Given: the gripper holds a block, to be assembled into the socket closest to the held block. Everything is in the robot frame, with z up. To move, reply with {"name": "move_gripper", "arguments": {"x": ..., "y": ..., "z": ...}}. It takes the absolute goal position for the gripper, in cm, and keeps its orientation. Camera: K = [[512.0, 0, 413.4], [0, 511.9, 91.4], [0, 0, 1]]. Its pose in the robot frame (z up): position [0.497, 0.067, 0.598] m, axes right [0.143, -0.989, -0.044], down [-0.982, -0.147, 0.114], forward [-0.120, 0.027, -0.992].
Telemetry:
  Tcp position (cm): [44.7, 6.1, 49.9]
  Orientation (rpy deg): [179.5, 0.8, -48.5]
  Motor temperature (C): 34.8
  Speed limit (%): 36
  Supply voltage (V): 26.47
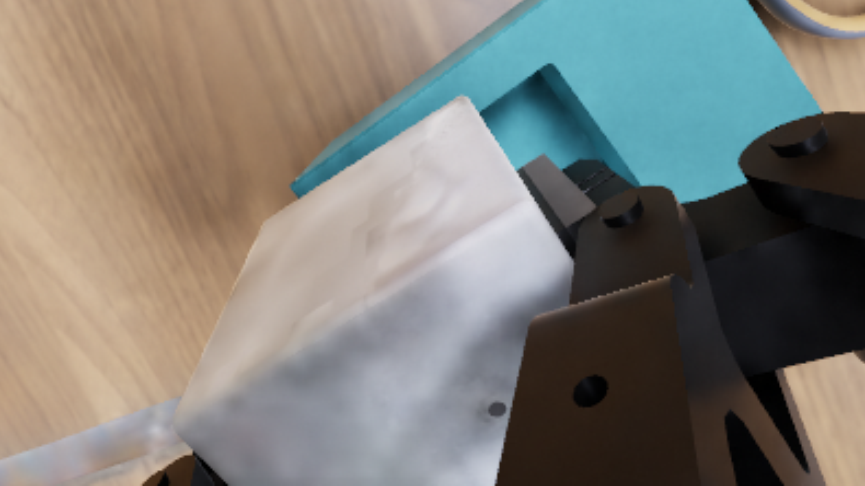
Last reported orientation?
[179.5, 0.8, -48.5]
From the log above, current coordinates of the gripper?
[44.7, 6.1, 49.9]
